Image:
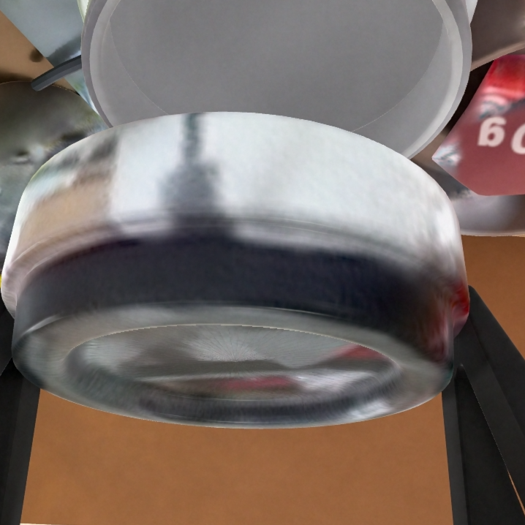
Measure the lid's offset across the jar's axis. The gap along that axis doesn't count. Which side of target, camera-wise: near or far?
Far.
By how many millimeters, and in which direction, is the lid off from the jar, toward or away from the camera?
9 mm away from the camera
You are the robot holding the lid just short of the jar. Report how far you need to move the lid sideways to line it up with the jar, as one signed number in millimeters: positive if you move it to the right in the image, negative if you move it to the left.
+6 mm
